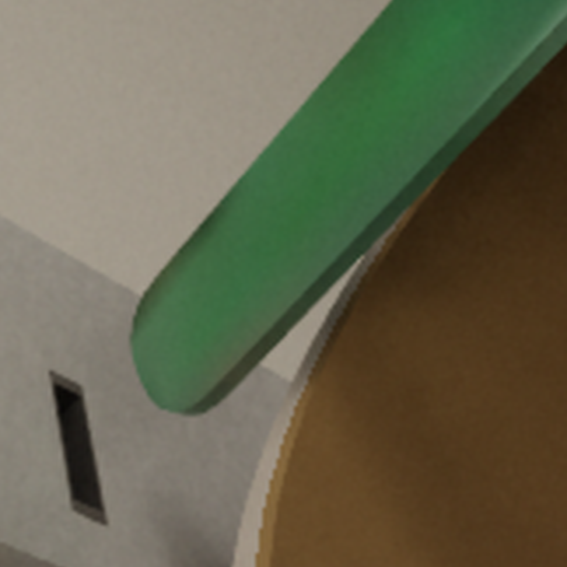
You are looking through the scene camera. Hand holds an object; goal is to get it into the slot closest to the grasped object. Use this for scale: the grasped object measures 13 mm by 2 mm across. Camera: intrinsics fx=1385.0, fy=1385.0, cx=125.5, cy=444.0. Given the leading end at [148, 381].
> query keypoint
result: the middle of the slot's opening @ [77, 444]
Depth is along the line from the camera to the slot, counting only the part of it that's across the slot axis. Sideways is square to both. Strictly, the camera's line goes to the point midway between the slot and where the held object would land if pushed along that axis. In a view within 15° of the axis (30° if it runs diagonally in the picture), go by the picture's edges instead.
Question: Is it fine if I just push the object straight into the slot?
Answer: No. Tilt the object's tail end 4° down in the image and 5° away from the camera, pivoting on its leading end. Roll it 13° clockwise, as seen from its tail end. Then guide it straight in.
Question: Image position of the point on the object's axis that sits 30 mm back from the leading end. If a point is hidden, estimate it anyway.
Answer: [384, 120]
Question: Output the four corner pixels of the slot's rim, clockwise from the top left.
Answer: [53, 381], [80, 395], [102, 512], [73, 498]
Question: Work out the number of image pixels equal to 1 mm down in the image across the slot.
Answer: 11.3
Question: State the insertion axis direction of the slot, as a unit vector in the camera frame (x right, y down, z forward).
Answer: [-0.65, 0.59, 0.48]
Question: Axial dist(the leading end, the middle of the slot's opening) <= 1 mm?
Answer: No
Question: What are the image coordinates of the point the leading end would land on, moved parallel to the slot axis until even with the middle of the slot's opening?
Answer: [80, 444]
